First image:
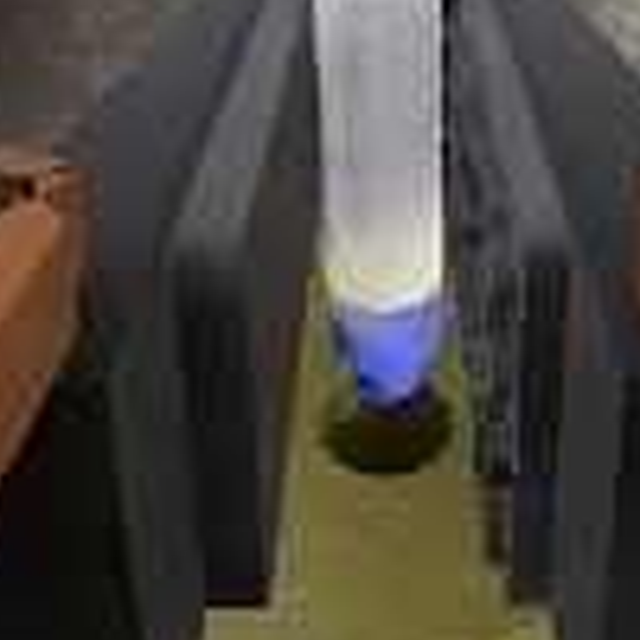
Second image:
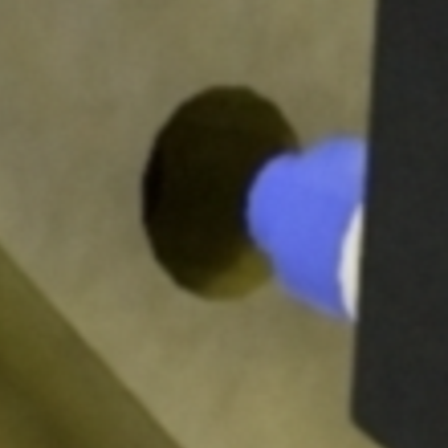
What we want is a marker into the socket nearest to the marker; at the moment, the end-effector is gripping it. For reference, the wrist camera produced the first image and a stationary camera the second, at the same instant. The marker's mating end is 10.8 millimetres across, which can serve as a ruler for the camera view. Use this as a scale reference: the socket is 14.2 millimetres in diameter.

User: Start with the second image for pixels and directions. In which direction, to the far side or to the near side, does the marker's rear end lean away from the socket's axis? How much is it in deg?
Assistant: Far side, 3.4°

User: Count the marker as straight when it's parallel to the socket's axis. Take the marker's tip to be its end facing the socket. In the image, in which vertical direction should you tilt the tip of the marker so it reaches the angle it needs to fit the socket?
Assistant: Down

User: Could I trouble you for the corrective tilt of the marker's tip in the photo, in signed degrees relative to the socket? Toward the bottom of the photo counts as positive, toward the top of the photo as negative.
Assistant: +7.6°

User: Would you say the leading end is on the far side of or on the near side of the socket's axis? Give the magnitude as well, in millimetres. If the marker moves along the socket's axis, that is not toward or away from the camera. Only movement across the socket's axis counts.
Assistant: 0 mm

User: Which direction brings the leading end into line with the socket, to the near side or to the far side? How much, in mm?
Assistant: 0 mm
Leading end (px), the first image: (385, 378)
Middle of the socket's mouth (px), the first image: (385, 423)
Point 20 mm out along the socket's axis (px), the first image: (385, 293)
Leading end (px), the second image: (285, 204)
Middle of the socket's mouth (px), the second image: (226, 195)
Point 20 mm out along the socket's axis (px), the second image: (397, 222)
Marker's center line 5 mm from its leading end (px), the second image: (329, 222)
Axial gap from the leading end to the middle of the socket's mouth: 7 mm
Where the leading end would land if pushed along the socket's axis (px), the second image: (226, 195)
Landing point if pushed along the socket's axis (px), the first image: (385, 423)
